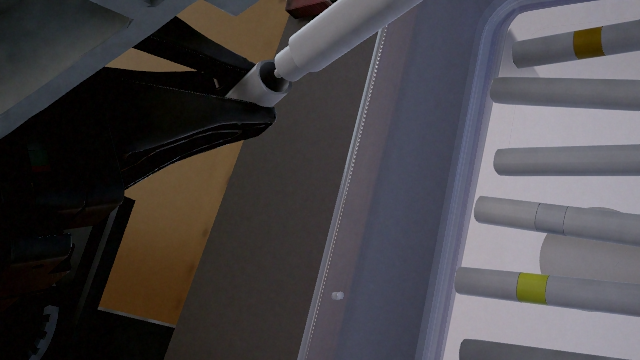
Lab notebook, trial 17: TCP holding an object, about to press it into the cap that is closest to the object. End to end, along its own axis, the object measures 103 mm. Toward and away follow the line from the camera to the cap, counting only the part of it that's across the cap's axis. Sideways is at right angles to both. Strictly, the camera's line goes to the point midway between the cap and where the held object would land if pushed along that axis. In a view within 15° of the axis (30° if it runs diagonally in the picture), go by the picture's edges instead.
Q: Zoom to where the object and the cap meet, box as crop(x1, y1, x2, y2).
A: crop(250, 10, 370, 130)
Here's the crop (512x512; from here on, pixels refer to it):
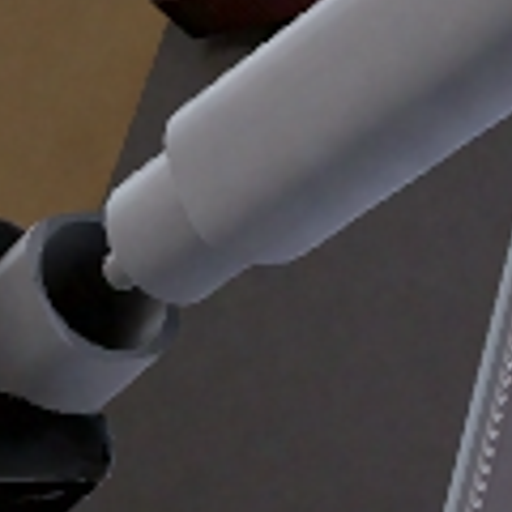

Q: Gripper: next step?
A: Tilt the object's tail end 5 degrees toward the top of the picture and 3 degrees toward the viewer, pivoting on its leading end. Then guide it straight in.

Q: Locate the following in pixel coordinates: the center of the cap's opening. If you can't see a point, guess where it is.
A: [103, 285]

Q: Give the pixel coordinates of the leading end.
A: [111, 277]

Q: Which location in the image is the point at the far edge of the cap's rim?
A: [142, 249]

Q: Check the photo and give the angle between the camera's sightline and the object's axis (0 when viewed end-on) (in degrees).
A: 47

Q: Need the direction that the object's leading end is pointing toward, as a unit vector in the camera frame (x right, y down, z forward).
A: [-0.63, 0.32, 0.70]

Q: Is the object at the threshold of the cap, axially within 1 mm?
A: Yes

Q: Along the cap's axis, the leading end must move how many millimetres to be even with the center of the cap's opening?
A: 0.8 mm

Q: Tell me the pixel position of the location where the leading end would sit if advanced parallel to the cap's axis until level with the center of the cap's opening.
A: [106, 282]

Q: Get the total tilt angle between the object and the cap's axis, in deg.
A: 6
